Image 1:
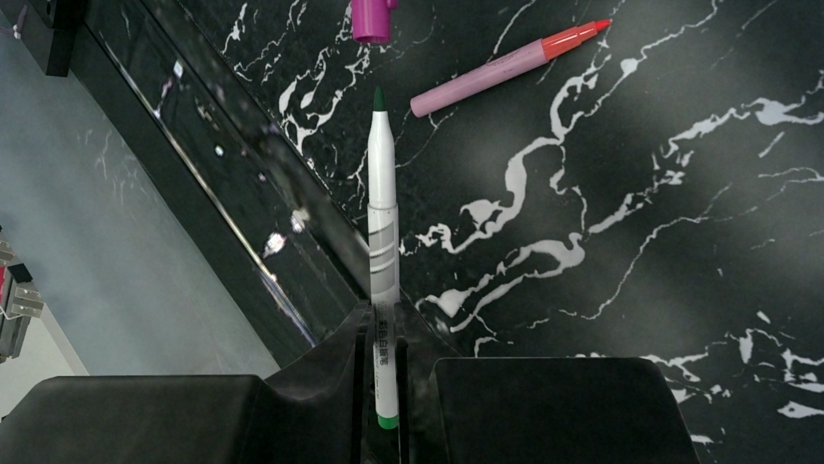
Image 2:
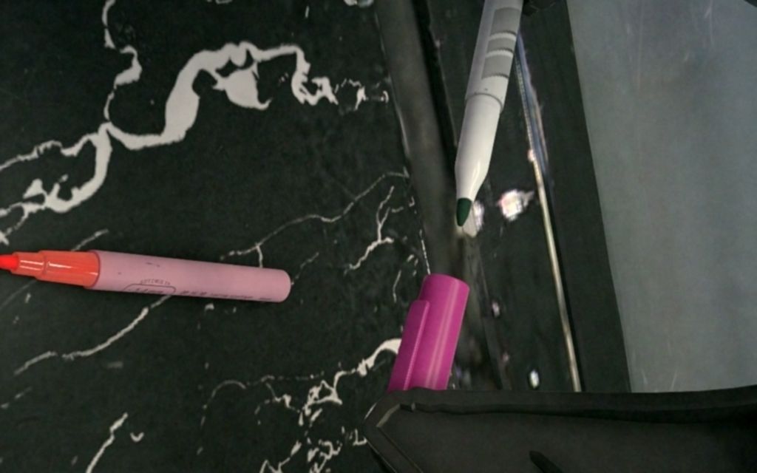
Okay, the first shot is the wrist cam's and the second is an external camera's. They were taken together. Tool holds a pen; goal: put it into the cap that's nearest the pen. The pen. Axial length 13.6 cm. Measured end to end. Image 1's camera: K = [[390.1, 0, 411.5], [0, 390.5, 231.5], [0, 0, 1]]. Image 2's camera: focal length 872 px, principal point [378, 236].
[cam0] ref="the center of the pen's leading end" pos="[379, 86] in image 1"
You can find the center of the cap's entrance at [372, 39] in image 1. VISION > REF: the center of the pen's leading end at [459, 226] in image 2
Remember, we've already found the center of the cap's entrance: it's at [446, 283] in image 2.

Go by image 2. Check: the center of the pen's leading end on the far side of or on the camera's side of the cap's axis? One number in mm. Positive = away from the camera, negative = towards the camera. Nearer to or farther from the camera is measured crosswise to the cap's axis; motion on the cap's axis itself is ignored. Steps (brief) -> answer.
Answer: Image 2: leading end at [459, 226], cap at [446, 283]
Image 1: leading end at [379, 86], cap at [372, 39]
Let g be the gap along the axis, d the offset away from image 2's camera, and s the offset to the right in image 2
s ≈ -0.3 mm
In image 2 it looks 13.6 mm out along the axis: 0.95 g - 0.32 d = 13.6
In image 1 it looks 12.0 mm out along the axis: 0.98 g + 0.17 d - 0.06 s = 12.0
Solving: g = 12.9 mm, d = -4.1 mm
Answer: -4.1
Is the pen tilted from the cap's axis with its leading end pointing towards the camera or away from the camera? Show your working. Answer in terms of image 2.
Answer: Leading end at [459, 226]
50 mm back along its center line: [491, 64]
If it were straight, that would be at [505, 48]
The difference has a component of 16.1 px away from the camera
At about 2.21 px/mm, that's 16.1 / 2.21 = 7.3 mm
Its back end leans asin(7.3 / 50) = 8° that way, so its leading end points towards the camera
Answer: Towards
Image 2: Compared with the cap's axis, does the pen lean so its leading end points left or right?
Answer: Right
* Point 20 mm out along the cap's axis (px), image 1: [374, 112]
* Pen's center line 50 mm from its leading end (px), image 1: [383, 242]
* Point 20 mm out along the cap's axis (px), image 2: [466, 206]
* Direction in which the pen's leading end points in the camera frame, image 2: [-0.21, 0.85, -0.48]
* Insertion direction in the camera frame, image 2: [-0.26, 0.90, -0.35]
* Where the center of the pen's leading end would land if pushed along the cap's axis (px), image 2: [446, 276]
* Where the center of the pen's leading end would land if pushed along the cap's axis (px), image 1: [377, 36]
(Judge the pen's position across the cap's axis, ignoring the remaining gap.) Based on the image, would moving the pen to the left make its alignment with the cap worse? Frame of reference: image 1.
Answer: No
